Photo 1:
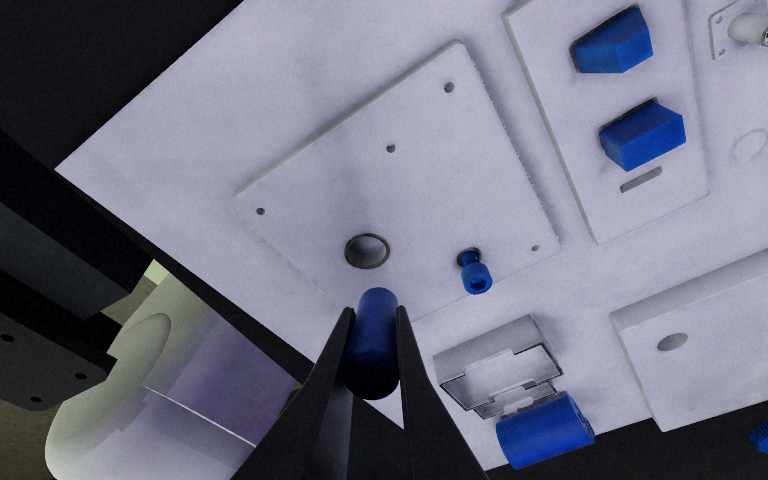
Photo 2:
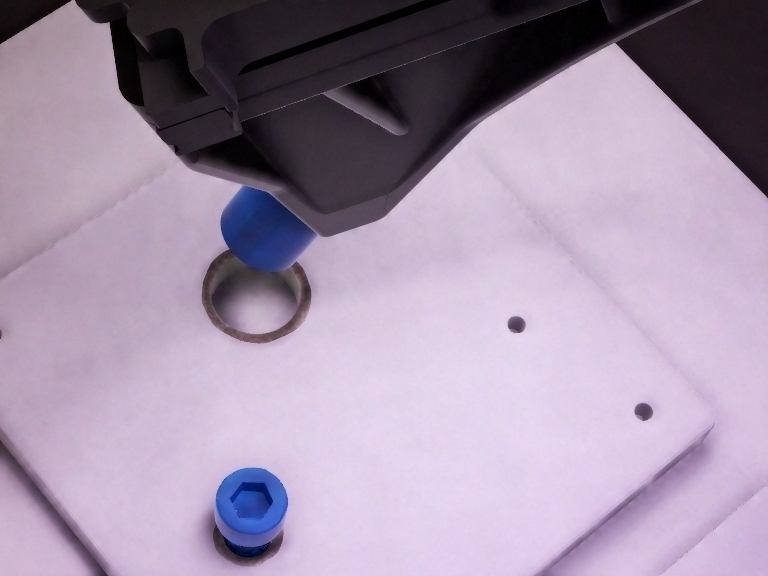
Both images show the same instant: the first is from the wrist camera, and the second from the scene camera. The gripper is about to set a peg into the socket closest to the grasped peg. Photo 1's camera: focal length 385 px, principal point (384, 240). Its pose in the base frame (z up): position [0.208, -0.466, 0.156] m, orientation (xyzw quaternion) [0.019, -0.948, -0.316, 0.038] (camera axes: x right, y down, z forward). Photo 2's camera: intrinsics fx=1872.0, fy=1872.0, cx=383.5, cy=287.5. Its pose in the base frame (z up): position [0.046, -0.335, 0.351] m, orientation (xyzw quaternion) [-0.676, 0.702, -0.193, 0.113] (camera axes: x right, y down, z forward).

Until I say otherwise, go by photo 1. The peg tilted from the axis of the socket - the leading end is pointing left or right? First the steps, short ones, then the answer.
Leading end at (378, 305)
30 mm back along its center line: (374, 342)
If it were straight, that would be at (383, 371)
The difference has a component of 7.1 px left
At about 3.03 px/mm, that's 7.1 / 3.03 = 2.3 mm
Its back end leans asin(2.3 / 30) = 4° that way, so its leading end points right
=> Right
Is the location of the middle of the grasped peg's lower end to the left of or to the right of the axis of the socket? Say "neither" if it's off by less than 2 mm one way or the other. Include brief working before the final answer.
Leading end at (378, 305), socket at (367, 252)
Gap along the axis ≈ 33.2 mm
Pushed straight in, it lands at (375, 253)
Its miss has a component of 8.1 px right
Scale that way ≈ 2.14 px/mm
Offset = 8.1 / 2.14 = 3.8 mm
=> Right
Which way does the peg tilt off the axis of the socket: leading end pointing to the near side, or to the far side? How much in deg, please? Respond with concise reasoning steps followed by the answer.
If it were straight, the peg would be seen about 47° from end-on
It's seen about 23° from end-on
Its back end leans 47 - 23 = 24° to the near side, so its leading end points to the far side
=> Far side, 24°
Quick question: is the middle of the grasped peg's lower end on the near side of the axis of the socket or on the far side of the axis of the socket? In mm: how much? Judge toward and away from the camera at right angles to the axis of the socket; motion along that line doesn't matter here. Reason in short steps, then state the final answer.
Photo 1: leading end at (378, 305), socket at (367, 252)
Photo 2: leading end at (259, 234), socket at (255, 292)
Let g be the gap along the axis, d the offset away from photo 1's camera, and s the offset to the right in photo 1
s ≈ 3.8 mm
In photo 1 it looks 21.5 mm out along the axis: 0.63 g + 0.78 d - 0.01 s = 21.5
In photo 2 it looks -0.3 mm across the axis (right is positive): -0.98 d + 0.2 s = -0.3
Solving: g = 32.8 mm, d = 1.1 mm
=> Far side, 1.1 mm
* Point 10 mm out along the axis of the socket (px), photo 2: (258, 271)
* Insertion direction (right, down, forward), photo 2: [-0.10, 0.42, 0.90]
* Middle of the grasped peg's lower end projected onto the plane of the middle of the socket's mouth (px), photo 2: (252, 310)
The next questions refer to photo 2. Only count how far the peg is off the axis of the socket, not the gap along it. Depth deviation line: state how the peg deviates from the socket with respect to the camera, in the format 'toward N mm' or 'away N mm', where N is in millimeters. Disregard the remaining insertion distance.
toward 3.9 mm
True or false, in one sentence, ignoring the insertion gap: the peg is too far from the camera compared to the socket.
False, it is not too far from the camera.
